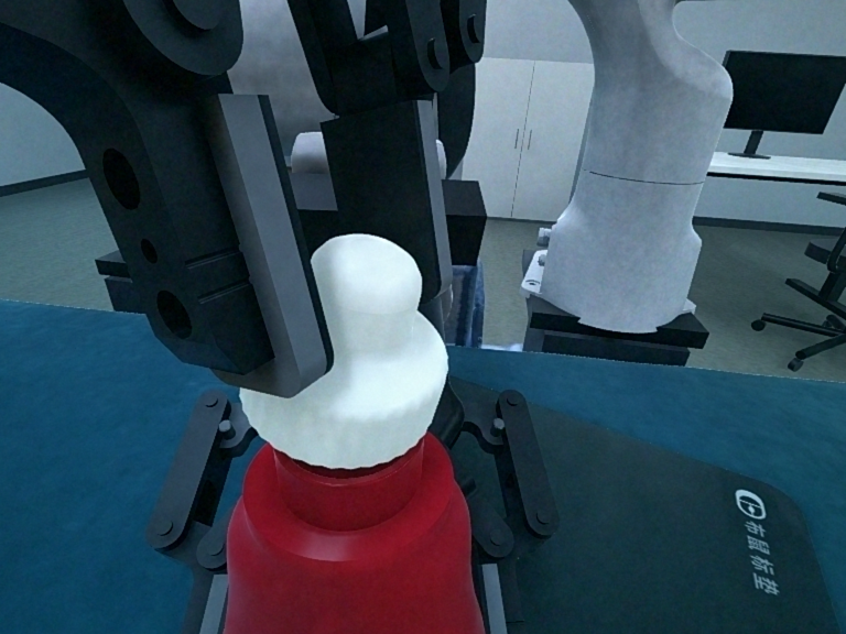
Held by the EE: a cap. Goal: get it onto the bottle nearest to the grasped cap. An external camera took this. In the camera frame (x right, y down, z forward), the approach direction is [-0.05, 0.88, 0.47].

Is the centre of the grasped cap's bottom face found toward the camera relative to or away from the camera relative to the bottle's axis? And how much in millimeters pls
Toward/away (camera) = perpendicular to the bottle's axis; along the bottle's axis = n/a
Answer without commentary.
4.8 mm away
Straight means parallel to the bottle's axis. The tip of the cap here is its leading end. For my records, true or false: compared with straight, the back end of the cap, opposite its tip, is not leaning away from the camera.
True
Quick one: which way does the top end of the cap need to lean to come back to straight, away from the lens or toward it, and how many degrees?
Away from the lens, 8.9°
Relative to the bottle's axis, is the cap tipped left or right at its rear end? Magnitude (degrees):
10.3 deg right
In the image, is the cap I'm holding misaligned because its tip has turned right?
No
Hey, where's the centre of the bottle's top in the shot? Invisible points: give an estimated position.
(350, 425)
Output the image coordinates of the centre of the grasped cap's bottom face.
(342, 386)
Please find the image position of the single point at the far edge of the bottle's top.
(348, 380)
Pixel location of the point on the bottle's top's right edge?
(424, 419)
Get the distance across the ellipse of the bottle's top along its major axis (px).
153
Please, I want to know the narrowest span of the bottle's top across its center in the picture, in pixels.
104
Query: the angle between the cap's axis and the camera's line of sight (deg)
44.9
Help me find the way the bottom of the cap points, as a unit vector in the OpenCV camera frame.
[-0.26, 0.79, 0.55]
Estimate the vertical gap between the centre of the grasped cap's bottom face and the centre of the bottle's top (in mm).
6.2
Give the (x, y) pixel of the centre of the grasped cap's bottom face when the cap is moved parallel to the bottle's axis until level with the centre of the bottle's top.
(343, 410)
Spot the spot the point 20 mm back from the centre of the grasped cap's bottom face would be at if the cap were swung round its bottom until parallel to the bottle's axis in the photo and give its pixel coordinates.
(338, 298)
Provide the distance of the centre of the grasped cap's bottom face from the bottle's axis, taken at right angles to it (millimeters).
5.0
